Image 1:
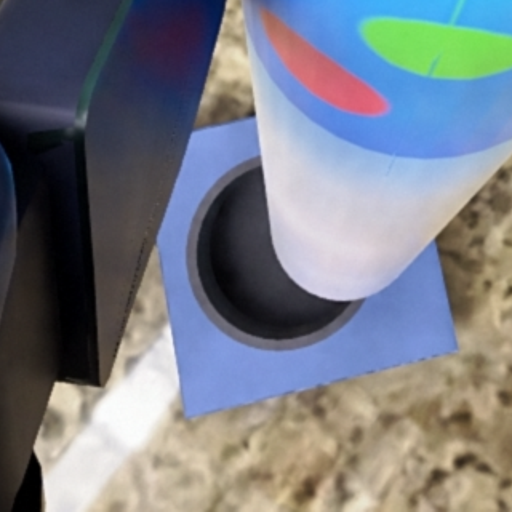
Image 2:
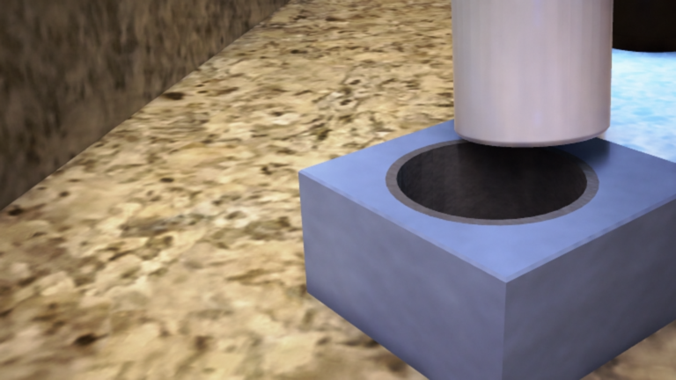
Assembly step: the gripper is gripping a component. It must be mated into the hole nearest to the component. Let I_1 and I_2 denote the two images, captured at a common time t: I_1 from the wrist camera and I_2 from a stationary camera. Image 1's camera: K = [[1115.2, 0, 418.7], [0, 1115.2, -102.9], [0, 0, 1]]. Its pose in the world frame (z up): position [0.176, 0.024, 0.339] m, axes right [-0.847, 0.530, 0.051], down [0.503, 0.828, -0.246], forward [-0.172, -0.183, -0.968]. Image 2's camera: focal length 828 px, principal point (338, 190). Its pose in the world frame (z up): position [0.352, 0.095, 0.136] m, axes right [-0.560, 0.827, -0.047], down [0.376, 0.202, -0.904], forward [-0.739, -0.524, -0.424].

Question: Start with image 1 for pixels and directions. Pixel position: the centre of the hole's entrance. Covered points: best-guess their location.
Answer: (283, 249)
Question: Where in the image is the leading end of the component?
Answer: (345, 223)
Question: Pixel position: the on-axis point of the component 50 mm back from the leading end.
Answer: (352, 189)
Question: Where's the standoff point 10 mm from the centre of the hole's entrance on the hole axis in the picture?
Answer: (280, 251)
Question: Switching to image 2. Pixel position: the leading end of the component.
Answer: (530, 131)
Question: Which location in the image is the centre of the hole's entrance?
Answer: (490, 176)
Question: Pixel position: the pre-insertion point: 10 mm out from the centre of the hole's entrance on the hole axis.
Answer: (491, 133)
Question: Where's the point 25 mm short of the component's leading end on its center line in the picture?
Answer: (529, 19)
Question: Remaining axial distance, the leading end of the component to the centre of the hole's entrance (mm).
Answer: 5.6 mm
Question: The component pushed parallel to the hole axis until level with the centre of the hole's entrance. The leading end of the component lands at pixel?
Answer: (529, 154)
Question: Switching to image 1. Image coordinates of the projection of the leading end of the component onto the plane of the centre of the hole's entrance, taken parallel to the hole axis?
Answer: (345, 222)
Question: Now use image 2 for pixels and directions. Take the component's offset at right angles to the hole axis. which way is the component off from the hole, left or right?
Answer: right
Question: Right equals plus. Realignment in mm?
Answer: -8.4 mm
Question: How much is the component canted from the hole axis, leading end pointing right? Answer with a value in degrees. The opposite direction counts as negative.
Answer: 4
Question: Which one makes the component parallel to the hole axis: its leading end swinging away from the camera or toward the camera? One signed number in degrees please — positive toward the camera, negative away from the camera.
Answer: -9
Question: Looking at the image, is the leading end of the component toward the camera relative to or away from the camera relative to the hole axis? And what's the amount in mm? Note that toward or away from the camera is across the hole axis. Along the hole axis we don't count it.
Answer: away, 13.4 mm
